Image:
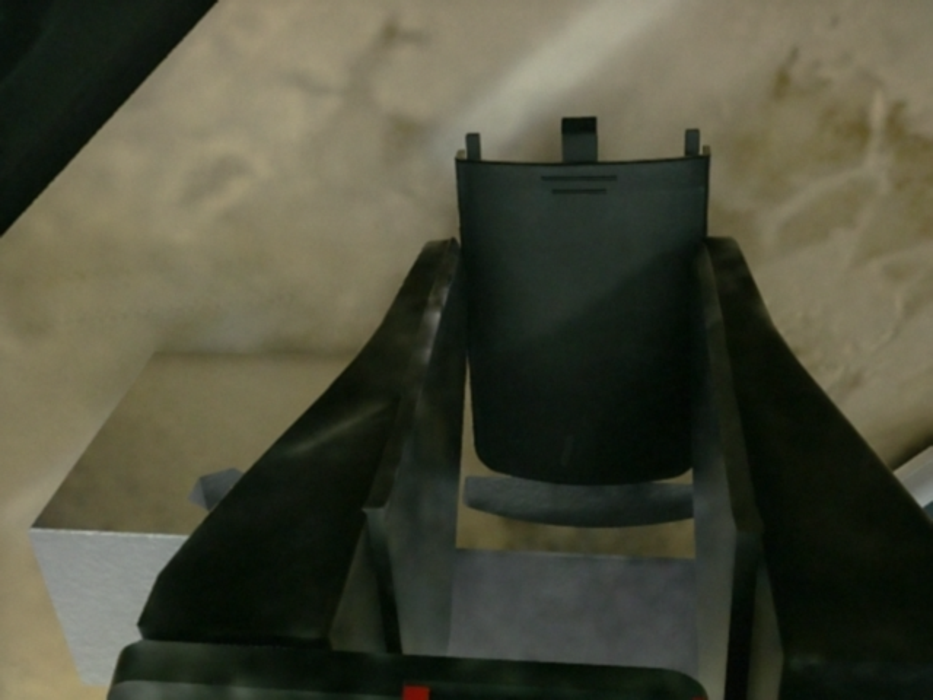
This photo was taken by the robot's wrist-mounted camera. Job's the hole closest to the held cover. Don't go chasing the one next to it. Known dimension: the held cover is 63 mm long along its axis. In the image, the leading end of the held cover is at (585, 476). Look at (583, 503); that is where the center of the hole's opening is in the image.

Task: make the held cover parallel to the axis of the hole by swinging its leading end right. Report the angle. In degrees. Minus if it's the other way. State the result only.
0
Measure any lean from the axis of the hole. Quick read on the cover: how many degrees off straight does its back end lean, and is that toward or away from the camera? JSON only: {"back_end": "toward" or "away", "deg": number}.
{"back_end": "away", "deg": 6}
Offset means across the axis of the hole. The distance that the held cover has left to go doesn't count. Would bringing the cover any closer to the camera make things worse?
No
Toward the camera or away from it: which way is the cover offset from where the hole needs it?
Away
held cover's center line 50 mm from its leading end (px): (580, 196)
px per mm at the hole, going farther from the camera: 3.8
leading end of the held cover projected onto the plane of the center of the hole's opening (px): (585, 497)
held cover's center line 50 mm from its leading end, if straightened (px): (581, 209)
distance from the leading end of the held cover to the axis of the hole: 1.6 mm
